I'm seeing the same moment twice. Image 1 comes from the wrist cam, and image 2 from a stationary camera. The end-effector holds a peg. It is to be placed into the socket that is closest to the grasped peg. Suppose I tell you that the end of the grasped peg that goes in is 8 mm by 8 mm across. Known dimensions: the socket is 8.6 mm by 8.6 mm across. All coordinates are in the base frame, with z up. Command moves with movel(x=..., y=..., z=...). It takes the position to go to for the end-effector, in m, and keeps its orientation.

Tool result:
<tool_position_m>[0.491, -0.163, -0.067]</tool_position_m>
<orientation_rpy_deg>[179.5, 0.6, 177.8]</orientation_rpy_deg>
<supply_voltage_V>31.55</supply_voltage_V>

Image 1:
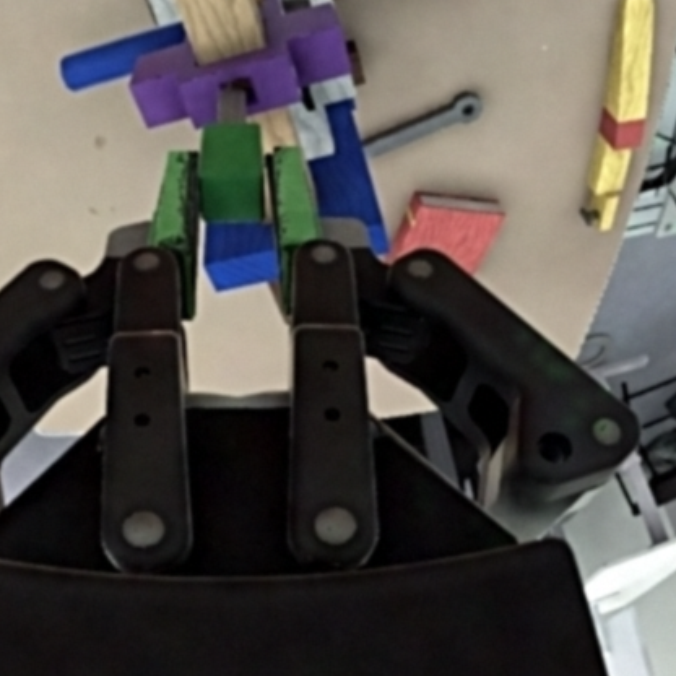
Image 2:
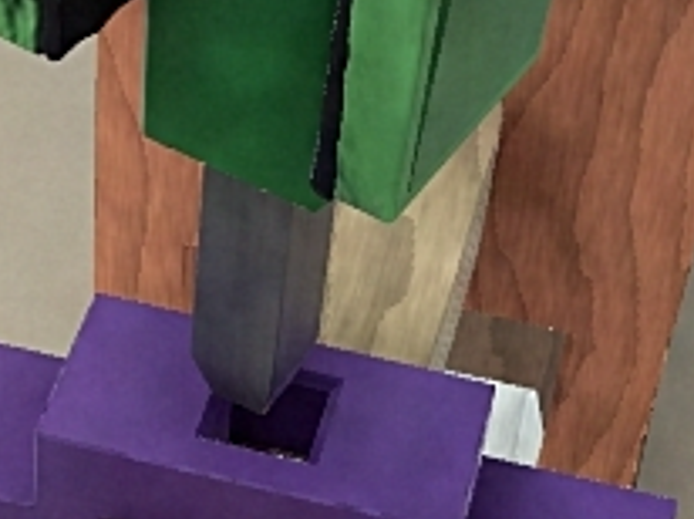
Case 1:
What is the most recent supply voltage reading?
31.55 V

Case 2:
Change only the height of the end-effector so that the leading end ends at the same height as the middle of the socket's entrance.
movel(x=0.491, y=-0.163, z=-0.068)

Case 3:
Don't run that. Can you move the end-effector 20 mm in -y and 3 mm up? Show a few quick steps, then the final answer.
Now at [0.491, -0.163, -0.067]
Move by [0.000, -0.020, 0.003]
x: 0.491 + 0.000 = 0.491
y: -0.163 - 0.020 = -0.183
z: -0.067 + 0.003 = -0.064
Answer: movel(x=0.491, y=-0.183, z=-0.064)
